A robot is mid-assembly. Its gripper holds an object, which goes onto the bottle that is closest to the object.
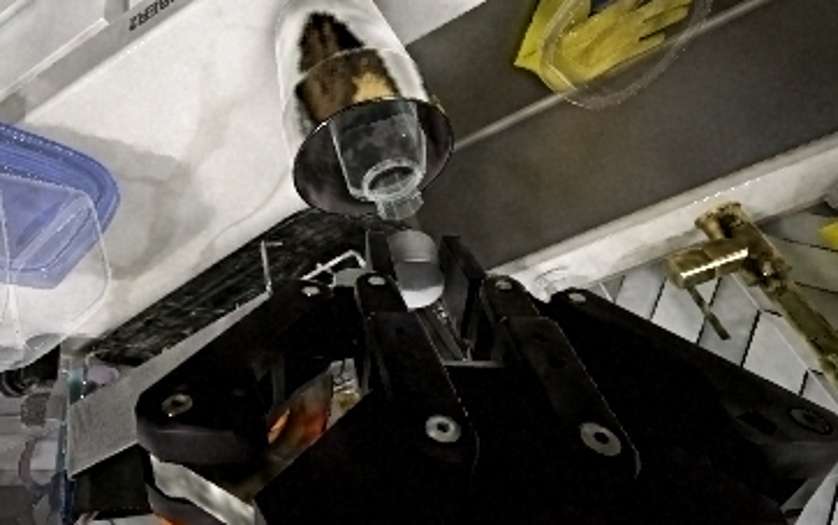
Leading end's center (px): (406, 253)
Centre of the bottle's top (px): (401, 207)
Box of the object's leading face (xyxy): [377, 229, 436, 276]
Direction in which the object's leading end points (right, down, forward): [0.00, -0.60, 0.80]
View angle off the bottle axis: 56.3 degrees
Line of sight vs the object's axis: 38.6 degrees
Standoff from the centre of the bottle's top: 15.8 mm
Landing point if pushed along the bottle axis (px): (395, 221)
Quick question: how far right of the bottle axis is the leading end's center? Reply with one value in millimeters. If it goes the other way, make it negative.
-4.2
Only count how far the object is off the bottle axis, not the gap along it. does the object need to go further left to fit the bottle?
no
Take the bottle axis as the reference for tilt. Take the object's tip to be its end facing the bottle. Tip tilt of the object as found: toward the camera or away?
As found, the tip is tilted 23.8° away from the camera.
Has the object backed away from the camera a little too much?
Yes
